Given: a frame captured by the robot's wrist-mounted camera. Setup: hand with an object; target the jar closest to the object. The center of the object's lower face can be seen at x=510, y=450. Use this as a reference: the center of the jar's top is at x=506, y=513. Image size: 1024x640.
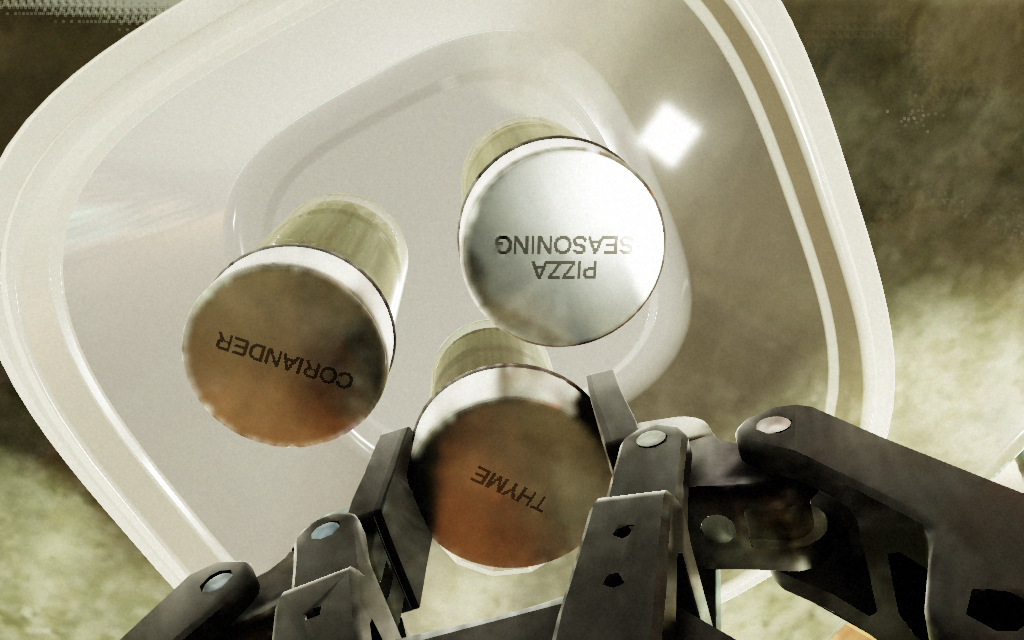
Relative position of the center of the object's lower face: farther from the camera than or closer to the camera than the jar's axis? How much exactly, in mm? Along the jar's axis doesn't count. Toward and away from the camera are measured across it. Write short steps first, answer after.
Leading end at x=510, y=450, jar at x=506, y=513
Gap along the axis ≈ 5.3 mm
Pushed straight on, it lands at x=508, y=438
Its miss has a component of 73.9 px closer to the camera
Scale that way ≈ 3.59 px/mm
Offset = 73.9 / 3.59 = 20.6 mm
Final answer: closer, 20.6 mm
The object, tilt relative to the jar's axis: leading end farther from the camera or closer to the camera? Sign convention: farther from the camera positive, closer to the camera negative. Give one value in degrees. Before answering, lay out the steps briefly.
Leading end at x=510, y=450
10 mm back along its center line: x=510, y=476
If it were straight, that would be at x=513, y=474
The difference has a component of 1.5 px farther from the camera
At about 4.01 px/mm, that's 1.5 / 4.01 = 0.4 mm
Its tail end leans asin(0.4 / 10) = 2° that way, so its leading end points closer to the camera
Final answer: -2
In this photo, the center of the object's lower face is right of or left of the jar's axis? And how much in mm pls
right, 2.7 mm
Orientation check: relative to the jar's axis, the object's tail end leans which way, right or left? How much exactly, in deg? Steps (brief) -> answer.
Leading end at x=510, y=450
10 mm back along its center line: x=510, y=476
If it were straight, that would be at x=513, y=474
The difference has a component of 3.1 px left
At about 4.68 px/mm, that's 3.1 / 4.68 = 0.7 mm
Its tail end leans asin(0.7 / 10) = 4° that way, so its leading end points right
Final answer: left, 4°
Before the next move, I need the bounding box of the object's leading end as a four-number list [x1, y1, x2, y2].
[412, 362, 608, 529]
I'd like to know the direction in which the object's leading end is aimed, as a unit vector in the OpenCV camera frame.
[-0.01, -0.39, 0.92]
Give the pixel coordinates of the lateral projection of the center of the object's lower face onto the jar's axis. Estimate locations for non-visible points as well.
x=507, y=527
